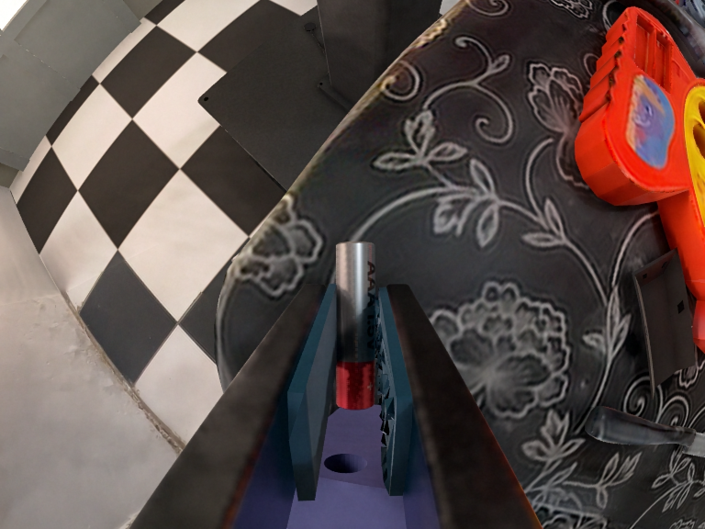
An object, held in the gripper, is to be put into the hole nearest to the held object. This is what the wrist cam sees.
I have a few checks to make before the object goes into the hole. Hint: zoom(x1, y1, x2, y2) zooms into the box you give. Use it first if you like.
zoom(180, 190, 480, 490)
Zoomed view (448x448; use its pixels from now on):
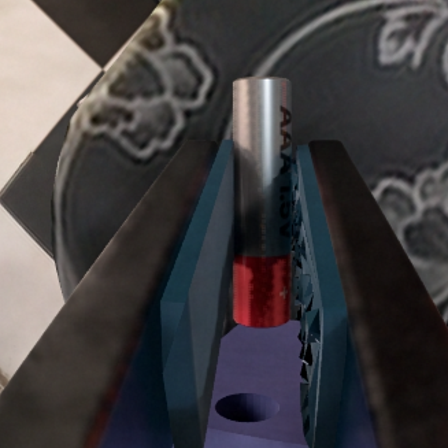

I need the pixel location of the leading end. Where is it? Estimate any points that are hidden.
(262, 325)

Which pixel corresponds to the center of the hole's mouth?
(247, 407)

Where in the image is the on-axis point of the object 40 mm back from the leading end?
(262, 103)

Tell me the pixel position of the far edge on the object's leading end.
(261, 316)

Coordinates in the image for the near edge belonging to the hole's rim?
(246, 422)

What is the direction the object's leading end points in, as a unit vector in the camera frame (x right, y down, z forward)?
[0.00, 1.00, -0.07]

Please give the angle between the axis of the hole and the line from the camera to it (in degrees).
61.3 deg

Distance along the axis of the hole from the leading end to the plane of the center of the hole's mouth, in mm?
12.3 mm

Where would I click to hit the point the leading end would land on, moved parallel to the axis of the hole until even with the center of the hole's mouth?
(261, 384)

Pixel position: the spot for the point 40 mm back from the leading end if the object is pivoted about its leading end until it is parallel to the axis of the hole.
(264, 103)

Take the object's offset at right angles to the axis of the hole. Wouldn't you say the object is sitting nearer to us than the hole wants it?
No

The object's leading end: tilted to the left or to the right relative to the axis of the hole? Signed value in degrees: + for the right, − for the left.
0.7

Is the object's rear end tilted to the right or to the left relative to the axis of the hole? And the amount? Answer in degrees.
left, 0.7 deg

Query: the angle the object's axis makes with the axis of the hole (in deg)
0.7 deg

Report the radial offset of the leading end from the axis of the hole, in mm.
9.3 mm
